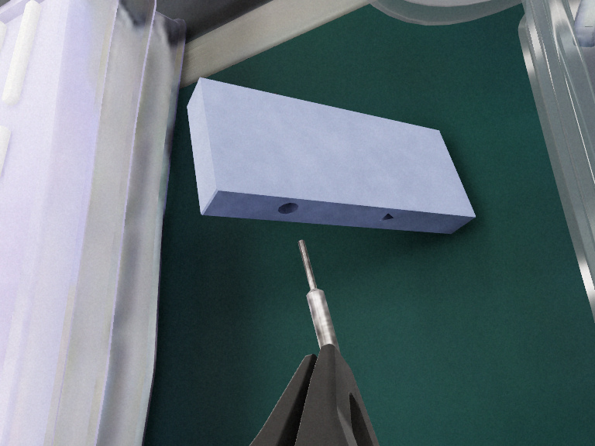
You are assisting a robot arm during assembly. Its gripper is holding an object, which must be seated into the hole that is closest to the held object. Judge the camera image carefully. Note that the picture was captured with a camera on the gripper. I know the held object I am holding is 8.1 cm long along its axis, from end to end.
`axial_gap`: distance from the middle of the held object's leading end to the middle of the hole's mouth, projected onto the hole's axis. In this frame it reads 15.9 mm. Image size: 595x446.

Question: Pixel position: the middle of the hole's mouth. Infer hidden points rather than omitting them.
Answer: (288, 208)

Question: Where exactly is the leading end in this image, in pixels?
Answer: (300, 240)

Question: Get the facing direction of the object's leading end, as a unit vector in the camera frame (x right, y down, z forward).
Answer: [-0.24, -0.90, 0.37]

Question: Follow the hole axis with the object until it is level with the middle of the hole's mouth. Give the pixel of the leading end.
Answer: (291, 201)

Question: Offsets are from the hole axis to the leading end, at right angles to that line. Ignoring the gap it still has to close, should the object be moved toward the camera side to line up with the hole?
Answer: No

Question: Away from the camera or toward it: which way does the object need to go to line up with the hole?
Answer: away

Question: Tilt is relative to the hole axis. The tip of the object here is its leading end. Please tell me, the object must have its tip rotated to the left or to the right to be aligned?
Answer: To the right.

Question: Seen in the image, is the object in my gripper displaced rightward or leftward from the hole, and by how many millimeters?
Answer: Rightward, 2 mm

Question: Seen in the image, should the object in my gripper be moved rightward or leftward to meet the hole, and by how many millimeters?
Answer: Leftward, 2 mm

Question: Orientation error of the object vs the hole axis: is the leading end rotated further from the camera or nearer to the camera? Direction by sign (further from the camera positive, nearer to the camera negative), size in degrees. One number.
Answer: -5

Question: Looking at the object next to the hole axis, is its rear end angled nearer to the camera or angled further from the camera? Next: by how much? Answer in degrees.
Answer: 5° further
